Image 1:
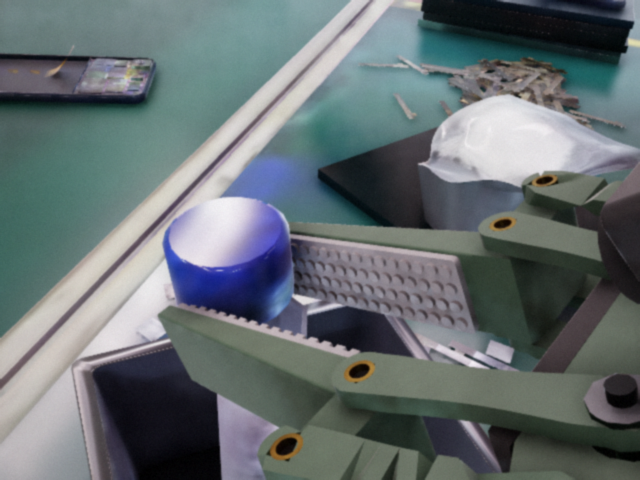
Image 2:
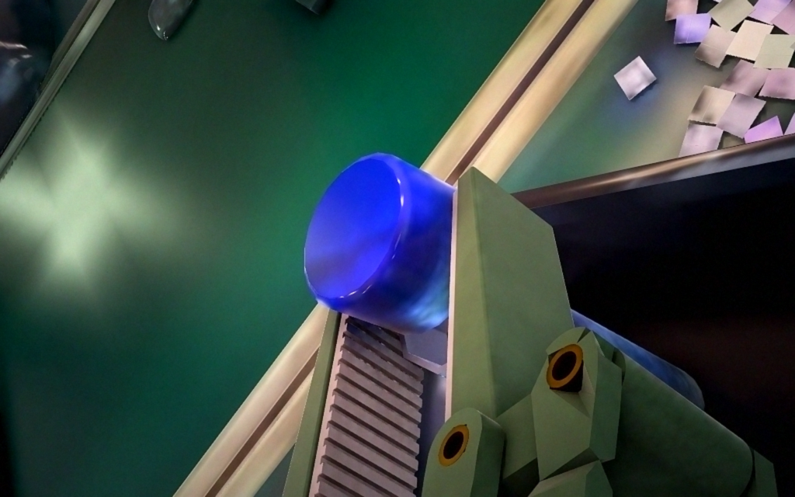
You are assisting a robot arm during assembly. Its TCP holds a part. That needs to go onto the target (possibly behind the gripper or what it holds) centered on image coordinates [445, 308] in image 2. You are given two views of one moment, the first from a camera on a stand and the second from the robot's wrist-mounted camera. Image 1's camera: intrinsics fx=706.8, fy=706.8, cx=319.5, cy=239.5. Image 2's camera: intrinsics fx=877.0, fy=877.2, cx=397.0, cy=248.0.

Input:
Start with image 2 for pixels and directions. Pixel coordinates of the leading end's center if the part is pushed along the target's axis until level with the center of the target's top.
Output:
[436, 265]
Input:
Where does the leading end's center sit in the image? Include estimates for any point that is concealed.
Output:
[424, 259]
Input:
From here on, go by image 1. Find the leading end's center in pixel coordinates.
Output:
[235, 288]
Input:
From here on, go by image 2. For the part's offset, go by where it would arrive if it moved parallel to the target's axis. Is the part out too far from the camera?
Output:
Yes
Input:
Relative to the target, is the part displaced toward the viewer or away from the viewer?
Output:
Away from the viewer
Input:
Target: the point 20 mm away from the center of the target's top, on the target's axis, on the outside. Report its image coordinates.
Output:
[384, 280]
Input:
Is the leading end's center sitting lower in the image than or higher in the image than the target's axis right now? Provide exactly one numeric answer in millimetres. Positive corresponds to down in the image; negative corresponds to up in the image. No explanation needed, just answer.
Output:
-7.6
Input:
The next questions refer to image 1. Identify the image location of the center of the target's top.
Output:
[260, 319]
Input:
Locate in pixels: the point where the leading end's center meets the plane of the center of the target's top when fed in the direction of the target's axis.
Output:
[235, 299]
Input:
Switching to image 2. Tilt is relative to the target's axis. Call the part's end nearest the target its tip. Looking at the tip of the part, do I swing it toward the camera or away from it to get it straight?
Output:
Away
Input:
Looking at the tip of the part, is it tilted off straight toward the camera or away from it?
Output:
Toward
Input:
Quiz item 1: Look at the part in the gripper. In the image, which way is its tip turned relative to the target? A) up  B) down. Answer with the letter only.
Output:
A
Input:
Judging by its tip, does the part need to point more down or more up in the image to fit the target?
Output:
down
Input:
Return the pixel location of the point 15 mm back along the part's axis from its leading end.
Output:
[373, 237]
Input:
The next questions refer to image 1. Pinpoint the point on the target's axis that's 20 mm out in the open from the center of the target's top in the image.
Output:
[259, 264]
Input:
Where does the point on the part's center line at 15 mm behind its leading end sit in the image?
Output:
[228, 248]
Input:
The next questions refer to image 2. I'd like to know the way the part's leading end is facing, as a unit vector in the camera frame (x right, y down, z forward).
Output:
[0.73, 0.32, 0.61]
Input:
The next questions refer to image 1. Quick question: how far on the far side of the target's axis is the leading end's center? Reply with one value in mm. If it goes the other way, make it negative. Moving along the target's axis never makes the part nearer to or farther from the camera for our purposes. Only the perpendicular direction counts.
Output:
8.8
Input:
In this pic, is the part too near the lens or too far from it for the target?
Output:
Too far
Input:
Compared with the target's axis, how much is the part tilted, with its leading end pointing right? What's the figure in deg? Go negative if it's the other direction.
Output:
6
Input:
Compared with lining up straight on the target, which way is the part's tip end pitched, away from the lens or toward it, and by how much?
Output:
Away from the lens, 2°
